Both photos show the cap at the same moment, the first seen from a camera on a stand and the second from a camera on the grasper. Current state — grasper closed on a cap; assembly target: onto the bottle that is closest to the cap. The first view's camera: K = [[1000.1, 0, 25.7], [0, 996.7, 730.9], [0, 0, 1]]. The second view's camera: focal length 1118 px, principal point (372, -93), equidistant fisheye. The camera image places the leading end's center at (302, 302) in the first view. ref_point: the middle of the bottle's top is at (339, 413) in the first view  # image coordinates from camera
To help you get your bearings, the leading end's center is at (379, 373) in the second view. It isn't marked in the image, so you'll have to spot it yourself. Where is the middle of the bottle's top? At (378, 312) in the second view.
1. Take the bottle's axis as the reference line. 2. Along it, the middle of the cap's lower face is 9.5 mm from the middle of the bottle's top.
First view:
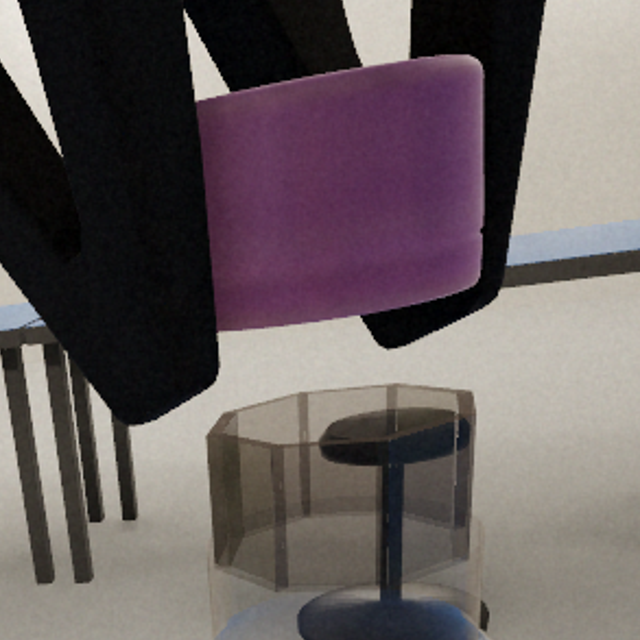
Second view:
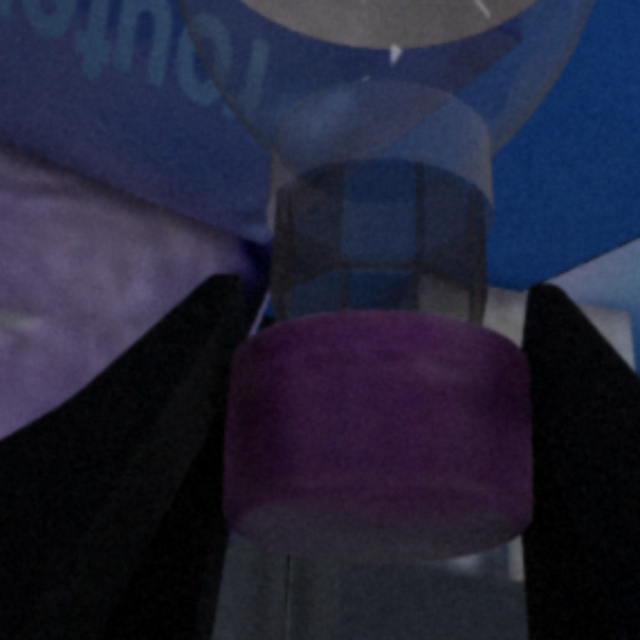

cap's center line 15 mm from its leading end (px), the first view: (297, 116)
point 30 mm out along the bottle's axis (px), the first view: (336, 27)
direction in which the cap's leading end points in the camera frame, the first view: [0.15, 0.87, 0.46]
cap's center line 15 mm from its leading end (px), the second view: (377, 513)
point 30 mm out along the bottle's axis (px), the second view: (374, 578)
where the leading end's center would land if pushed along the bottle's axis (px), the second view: (380, 291)
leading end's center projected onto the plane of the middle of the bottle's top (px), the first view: (304, 407)

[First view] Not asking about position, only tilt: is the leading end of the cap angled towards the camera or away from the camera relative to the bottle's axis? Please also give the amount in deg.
0°

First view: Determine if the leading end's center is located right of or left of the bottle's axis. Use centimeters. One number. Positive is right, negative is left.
-0.31

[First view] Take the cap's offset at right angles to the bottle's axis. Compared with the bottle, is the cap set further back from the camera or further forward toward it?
Further back

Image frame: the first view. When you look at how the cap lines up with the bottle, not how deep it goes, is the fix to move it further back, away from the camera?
No

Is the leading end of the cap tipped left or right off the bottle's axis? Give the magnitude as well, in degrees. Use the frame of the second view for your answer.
0°
